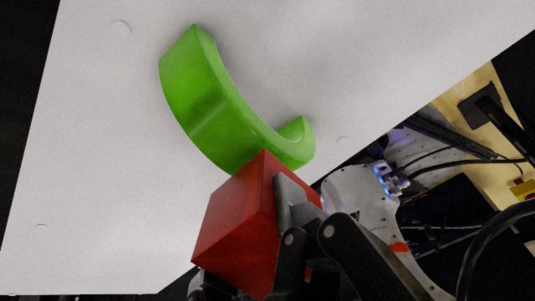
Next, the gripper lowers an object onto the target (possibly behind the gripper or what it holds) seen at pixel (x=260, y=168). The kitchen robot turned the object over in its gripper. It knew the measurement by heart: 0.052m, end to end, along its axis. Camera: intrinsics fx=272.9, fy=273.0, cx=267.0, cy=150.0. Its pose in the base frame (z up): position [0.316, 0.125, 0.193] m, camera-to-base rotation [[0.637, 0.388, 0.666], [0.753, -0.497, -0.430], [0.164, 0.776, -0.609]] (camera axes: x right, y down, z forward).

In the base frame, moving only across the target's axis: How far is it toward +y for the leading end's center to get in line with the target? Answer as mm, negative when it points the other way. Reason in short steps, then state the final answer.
Move to the right ≈ 0.0 mm, along [0.58, 0.81, 0.00]
Move away from the viewer ≈ -2.1 mm, along [0.81, -0.58, 0.00]
y: 0.0 × 0.81 + -2.1 × -0.58 = 1.2 mm
Answer: +1.2

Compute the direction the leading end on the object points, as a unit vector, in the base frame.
[0.37, -0.09, -0.92]

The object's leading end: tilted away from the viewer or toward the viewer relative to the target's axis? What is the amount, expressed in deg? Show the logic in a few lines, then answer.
If it were straight, the object would be seen about 61° from end-on
It's seen about 41° from end-on
Its tail end leans 61 - 41 = 20° toward the viewer, so its leading end points away from the viewer
Answer: away, 20 degrees

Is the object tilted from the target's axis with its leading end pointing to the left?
no

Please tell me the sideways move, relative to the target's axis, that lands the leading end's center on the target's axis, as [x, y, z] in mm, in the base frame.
[-1.7, 1.2, 0.0]

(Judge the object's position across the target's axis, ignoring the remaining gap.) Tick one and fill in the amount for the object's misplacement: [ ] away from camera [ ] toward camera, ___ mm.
Away from camera, 2.1 mm

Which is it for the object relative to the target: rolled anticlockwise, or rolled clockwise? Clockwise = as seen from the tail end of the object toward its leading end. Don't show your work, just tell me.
anticlockwise

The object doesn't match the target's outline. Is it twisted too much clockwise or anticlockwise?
anticlockwise

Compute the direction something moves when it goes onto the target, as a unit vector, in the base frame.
[0.00, 0.00, -1.00]

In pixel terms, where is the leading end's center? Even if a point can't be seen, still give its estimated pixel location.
(265, 194)

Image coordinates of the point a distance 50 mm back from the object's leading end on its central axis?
(262, 260)

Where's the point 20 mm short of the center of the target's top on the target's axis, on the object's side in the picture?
(264, 193)

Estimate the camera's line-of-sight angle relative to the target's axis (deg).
56 degrees

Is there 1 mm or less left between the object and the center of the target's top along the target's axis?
no

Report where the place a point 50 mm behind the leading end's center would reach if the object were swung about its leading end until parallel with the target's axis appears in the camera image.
(279, 274)

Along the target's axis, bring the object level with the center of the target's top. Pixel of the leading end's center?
(260, 169)
